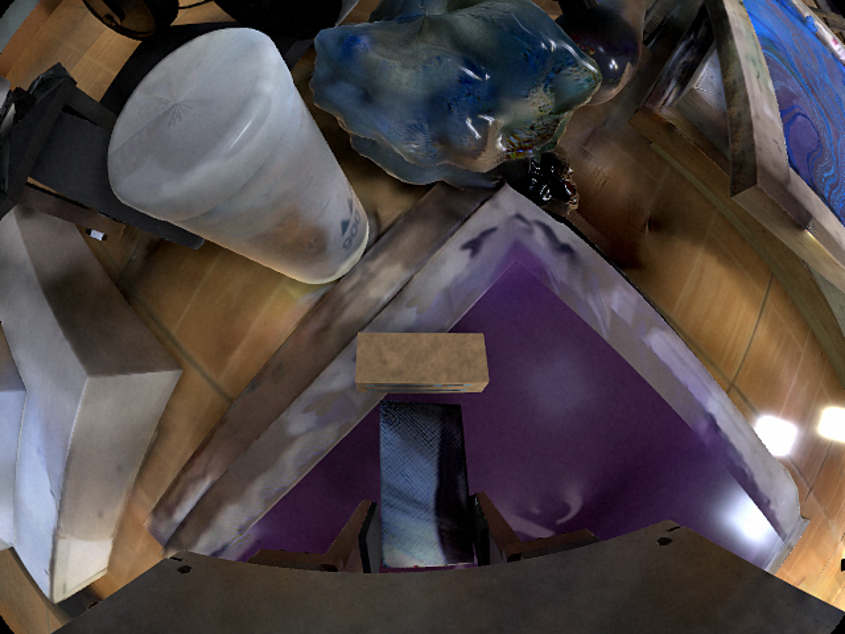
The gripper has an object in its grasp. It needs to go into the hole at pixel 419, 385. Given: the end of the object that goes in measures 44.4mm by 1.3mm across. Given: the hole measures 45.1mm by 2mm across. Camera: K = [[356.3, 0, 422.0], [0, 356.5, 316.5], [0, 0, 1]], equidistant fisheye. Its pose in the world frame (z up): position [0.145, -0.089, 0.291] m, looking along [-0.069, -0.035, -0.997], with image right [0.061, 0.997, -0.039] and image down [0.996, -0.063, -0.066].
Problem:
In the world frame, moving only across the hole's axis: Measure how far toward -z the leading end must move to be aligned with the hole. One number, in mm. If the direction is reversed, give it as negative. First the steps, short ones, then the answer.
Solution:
Move to the right ≈ -0.5 mm, along [0.03, 1.00, -0.05]
Move further from the camera ≈ -17.0 mm, along [0.45, -0.06, -0.89]
z: -0.5 × -0.05 + -17.0 × -0.89 = 15.2 mm
Answer: -15.2

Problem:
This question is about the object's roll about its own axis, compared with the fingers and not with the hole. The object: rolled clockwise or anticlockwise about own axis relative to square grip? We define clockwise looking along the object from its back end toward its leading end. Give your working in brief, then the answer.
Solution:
Across its leading end, its midline runs from (379, 400) to (460, 403)
Square in the fingers, that would run from (380, 404) to (461, 398)
So it's rolled about 11° clockwise
Answer: clockwise

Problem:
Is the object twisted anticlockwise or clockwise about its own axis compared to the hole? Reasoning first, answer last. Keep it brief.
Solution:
Across its leading end, its midline runs from (379, 400) to (460, 403)
Matched to the hole, that would run from (379, 401) to (461, 401)
So it's rolled about 4° clockwise
Answer: clockwise

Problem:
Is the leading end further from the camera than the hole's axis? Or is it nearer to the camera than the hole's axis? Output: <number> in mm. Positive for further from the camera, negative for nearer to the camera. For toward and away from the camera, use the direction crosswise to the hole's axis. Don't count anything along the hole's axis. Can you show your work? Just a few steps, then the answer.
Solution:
Leading end at (420, 401), hole at (419, 385)
Gap along the axis ≈ 3.3 mm
Pushed straight in, it lands at (420, 396)
Its miss has a component of 10.4 px further from the camera
Scale that way ≈ 0.61 px/mm
Offset = 10.4 / 0.61 = 17.0 mm
Answer: 17.0

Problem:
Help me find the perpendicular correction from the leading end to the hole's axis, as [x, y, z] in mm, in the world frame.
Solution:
[-7.6, 0.5, 15.2]

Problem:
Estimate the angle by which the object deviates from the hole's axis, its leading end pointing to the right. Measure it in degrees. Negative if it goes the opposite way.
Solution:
-1

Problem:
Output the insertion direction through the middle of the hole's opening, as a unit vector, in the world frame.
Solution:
[-0.89, 0.00, -0.45]

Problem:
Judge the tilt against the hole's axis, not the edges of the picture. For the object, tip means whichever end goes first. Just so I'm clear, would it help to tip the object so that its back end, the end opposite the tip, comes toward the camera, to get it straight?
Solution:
No

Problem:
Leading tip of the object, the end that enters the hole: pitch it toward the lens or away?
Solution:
Toward the lens

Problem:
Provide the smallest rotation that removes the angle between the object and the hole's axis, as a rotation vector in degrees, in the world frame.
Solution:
[1, 14, -1]

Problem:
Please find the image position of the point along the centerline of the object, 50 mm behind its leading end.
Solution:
(425, 490)

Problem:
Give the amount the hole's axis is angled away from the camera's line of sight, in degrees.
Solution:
71°

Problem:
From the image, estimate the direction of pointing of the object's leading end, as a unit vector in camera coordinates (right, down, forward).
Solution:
[-0.05, -0.71, 0.70]

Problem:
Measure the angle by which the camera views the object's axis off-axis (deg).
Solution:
59°
